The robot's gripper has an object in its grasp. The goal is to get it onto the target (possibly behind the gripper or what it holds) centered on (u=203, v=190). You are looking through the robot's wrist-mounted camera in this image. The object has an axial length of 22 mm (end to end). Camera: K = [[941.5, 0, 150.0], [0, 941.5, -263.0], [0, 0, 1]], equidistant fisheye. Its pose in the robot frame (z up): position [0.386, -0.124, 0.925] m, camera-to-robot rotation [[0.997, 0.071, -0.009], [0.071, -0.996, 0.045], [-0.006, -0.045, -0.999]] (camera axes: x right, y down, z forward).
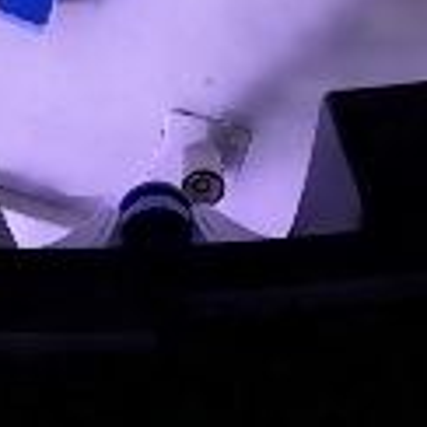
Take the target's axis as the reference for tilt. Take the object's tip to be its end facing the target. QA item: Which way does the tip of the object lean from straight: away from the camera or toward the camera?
The tip leans 7.5° away from the camera.
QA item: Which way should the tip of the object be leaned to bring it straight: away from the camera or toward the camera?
The tip should be leaned 7.5° toward the camera.
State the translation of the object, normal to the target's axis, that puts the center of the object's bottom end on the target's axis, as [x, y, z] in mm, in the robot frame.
[8.5, 2.9, 0.0]
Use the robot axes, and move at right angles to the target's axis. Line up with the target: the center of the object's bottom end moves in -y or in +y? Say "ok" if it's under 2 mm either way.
+y
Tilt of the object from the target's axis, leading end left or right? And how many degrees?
Left, 1.6 degrees
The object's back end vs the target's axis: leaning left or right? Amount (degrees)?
Right, 1.6 degrees
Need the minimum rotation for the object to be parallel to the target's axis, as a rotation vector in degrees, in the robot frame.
[8, -1, 0]
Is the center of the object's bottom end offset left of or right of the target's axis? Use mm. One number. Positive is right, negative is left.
-8.8
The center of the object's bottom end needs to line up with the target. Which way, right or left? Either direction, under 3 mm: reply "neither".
Right
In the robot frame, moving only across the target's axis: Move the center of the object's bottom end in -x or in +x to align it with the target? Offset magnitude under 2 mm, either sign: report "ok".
+x
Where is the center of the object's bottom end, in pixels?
[156, 217]
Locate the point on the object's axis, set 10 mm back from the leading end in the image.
[157, 235]
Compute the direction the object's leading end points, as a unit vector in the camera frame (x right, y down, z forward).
[-0.02, 0.18, 0.98]
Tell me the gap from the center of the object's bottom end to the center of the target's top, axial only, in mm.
7.0 mm
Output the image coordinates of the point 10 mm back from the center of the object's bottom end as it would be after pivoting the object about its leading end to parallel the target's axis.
[156, 242]
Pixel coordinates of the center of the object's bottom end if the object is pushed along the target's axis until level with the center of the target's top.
[156, 201]
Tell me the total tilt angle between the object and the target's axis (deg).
7.7 degrees
